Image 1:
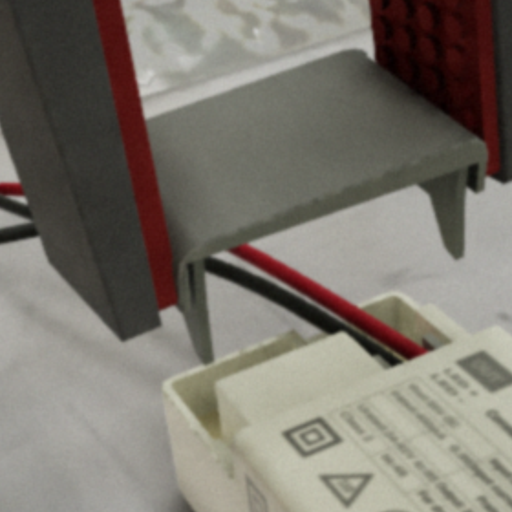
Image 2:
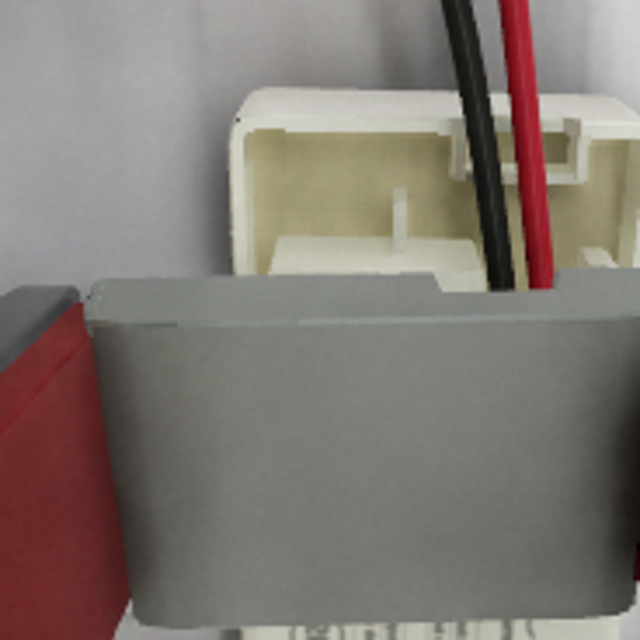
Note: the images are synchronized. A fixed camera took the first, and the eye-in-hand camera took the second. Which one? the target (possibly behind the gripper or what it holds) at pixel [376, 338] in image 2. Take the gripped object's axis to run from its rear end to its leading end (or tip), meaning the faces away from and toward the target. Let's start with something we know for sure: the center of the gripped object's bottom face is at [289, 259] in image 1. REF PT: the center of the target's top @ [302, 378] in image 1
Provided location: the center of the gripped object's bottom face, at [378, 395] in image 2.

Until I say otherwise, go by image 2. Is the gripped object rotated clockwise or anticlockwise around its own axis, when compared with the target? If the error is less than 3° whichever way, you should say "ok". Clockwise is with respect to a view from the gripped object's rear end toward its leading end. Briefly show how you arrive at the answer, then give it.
Across its leading end, its midline runs from [161, 400] to [594, 390]
Matched to the target, that would run from [160, 392] to [593, 397]
So it's rolled about 2° anticlockwise
Answer: ok
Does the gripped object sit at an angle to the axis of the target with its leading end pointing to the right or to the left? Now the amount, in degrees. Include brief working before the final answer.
Leading end at [378, 395]
10 mm back along its center line: [380, 453]
If it were straight, that would be at [380, 436]
The difference has a component of 0.3 px to the right
At about 13.13 px/mm, that's 0.3 / 13.13 = 0.0 mm
Its rear end leans asin(0.0 / 10) = 0° that way
Answer: 0°
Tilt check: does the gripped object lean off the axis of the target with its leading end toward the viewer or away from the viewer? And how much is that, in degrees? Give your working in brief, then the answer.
Leading end at [378, 395]
10 mm back along its center line: [380, 453]
If it were straight, that would be at [380, 436]
The difference has a component of 16.6 px away from the viewer
At about 12.53 px/mm, that's 16.6 / 12.53 = 1.3 mm
Its rear end leans asin(1.3 / 10) = 7° that way, so its leading end points toward the viewer
Answer: 7° toward
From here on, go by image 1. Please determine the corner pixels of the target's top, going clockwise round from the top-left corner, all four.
[210, 381], [344, 328], [396, 376], [256, 434]
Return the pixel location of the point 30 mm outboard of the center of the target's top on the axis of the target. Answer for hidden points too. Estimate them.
[281, 176]
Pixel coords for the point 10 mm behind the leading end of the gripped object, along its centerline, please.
[287, 193]
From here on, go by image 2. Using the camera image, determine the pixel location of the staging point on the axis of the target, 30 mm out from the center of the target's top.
[379, 450]
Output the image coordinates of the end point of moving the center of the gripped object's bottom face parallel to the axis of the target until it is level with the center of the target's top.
[377, 333]
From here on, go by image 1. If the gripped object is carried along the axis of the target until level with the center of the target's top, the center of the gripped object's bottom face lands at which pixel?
[301, 377]
